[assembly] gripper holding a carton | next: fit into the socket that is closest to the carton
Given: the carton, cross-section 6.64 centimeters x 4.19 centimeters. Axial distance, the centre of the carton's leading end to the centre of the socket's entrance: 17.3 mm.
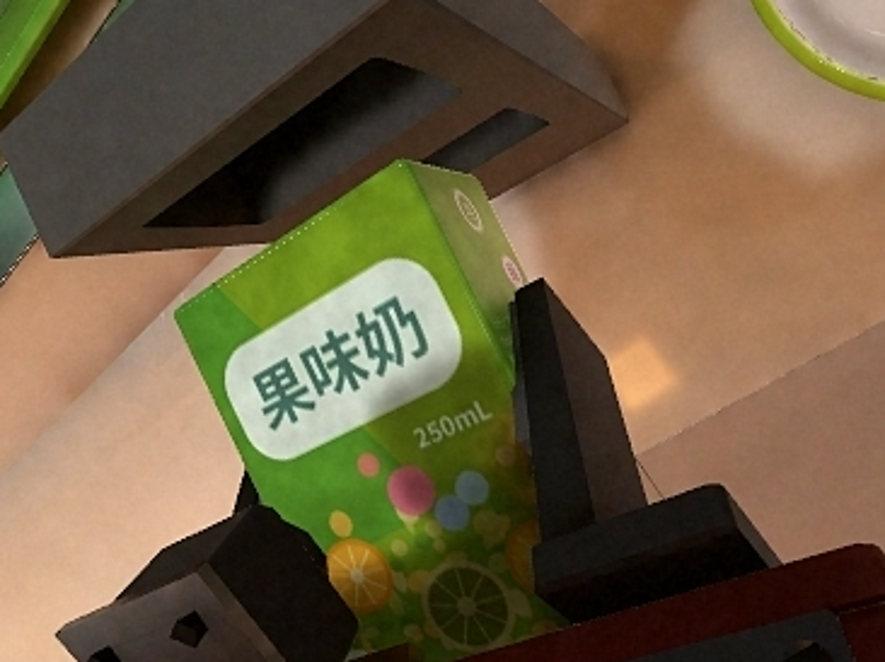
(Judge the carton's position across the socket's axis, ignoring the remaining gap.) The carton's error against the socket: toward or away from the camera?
Away
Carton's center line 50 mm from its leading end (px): (423, 437)
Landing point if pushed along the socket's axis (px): (294, 170)
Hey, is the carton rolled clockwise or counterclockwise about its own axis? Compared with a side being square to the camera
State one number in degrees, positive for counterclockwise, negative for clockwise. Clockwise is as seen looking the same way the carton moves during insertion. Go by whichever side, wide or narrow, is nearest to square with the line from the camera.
28
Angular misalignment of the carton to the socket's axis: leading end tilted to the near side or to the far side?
Far side
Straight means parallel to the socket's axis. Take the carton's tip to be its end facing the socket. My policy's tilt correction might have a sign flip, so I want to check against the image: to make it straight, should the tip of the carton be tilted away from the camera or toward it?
The tip should be tilted toward the camera.
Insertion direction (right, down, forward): [-0.41, -0.91, 0.00]
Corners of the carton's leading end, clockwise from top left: (167, 310), (400, 153), (475, 172), (276, 296)
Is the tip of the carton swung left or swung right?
It's swung left.
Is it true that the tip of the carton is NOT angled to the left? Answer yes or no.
no
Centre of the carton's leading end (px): (326, 239)
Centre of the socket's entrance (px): (306, 158)
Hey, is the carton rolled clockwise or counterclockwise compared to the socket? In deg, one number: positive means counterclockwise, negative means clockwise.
-3
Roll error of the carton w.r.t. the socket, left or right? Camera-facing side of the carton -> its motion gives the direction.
Right
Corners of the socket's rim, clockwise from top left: (137, 229), (376, 53), (468, 89), (261, 225)
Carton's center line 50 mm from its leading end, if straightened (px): (417, 439)
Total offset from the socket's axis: 5.7 mm
